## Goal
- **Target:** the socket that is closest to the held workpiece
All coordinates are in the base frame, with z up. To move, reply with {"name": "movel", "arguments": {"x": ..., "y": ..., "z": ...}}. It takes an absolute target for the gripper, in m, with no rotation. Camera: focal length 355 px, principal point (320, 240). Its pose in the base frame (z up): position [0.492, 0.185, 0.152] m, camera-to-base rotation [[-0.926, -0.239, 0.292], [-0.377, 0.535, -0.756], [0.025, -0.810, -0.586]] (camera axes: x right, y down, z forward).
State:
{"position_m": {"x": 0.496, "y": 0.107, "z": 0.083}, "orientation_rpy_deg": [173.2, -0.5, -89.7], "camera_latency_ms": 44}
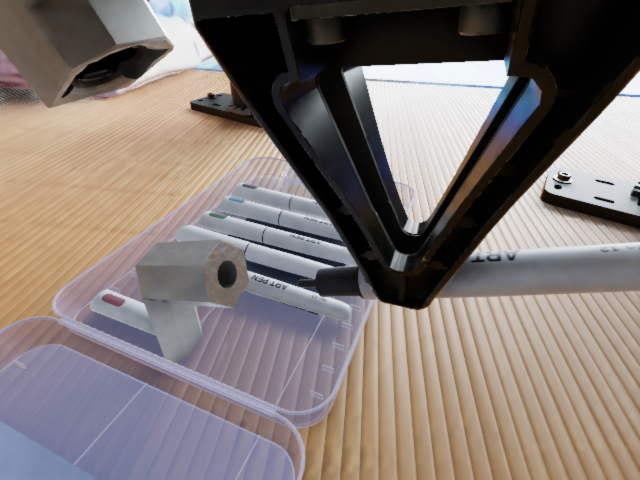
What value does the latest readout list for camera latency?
44 ms
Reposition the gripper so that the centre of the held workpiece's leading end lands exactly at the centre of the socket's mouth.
{"name": "movel", "arguments": {"x": 0.527, "y": 0.104, "z": 0.074}}
